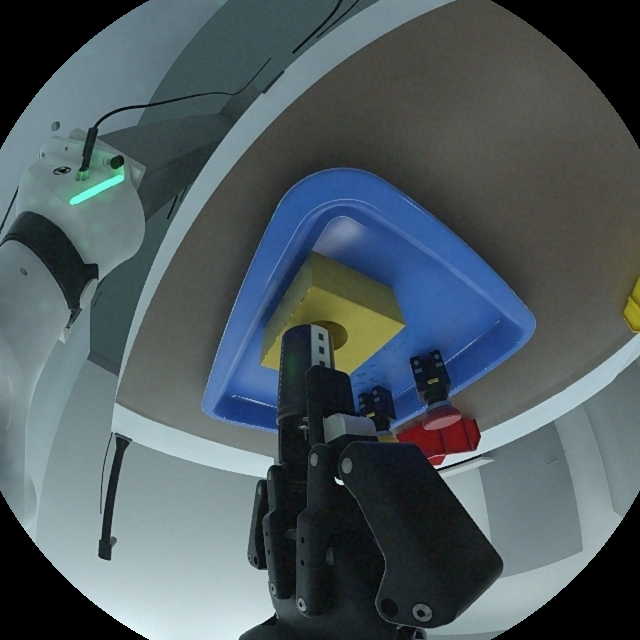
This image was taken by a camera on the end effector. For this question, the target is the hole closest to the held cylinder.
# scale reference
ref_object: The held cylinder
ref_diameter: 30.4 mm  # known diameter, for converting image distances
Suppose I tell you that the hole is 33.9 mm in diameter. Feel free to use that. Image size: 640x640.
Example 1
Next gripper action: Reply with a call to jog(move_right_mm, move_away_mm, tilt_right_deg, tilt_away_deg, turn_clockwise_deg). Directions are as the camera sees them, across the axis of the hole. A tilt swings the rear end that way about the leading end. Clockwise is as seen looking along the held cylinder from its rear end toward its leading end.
jog(9.6, 12.9, 0, 0, 0)

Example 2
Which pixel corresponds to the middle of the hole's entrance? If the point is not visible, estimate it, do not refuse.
(322, 337)

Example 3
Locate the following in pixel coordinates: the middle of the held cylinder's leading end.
(307, 340)

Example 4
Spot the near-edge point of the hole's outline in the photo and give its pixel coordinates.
(322, 320)

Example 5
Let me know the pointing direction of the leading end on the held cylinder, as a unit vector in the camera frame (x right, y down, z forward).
[-0.03, -0.72, 0.69]

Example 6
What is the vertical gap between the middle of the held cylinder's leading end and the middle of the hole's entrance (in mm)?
12.3 mm

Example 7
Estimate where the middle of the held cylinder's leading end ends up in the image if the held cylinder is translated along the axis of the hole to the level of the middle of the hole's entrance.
(307, 325)

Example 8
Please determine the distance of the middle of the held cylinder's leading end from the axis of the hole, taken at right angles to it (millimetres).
16.1 mm
